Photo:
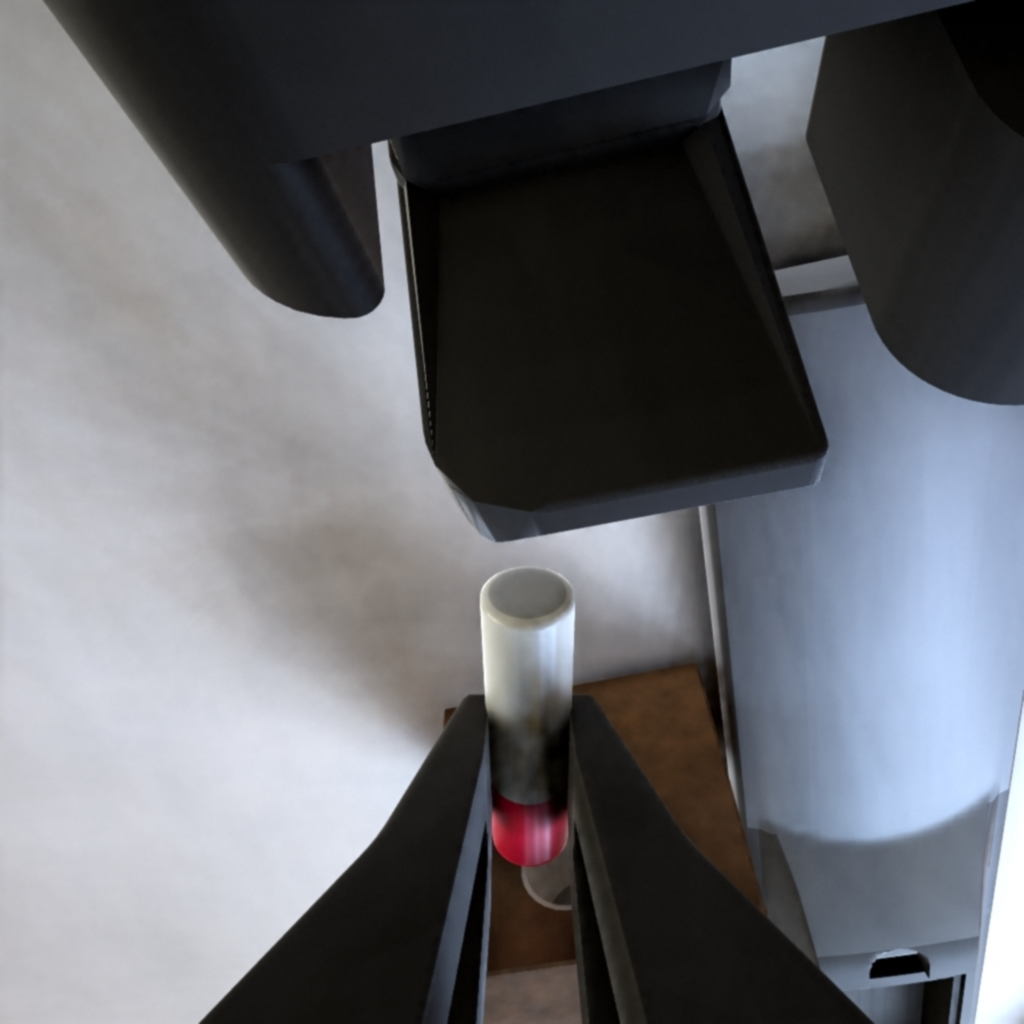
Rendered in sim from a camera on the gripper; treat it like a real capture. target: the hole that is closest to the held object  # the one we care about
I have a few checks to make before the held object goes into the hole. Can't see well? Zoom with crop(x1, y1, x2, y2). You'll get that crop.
crop(390, 590, 790, 990)
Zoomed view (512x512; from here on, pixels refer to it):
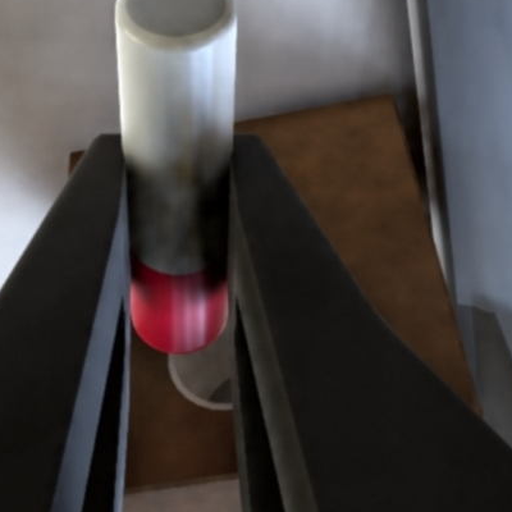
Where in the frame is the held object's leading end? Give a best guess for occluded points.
(179, 319)
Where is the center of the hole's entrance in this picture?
(230, 350)
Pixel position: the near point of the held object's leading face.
(192, 360)
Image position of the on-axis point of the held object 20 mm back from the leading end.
(178, 195)
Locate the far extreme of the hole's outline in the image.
(213, 305)
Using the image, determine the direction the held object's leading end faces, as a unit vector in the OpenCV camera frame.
[0.02, 0.82, 0.56]
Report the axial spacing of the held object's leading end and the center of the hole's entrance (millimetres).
6 mm
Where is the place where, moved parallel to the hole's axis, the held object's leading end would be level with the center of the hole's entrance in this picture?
(193, 356)
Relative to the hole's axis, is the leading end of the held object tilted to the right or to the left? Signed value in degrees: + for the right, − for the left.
-11.8
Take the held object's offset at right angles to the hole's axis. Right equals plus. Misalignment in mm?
-4 mm
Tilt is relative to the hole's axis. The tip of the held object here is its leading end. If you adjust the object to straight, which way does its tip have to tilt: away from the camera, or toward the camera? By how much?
Toward the camera, 7.0 degrees
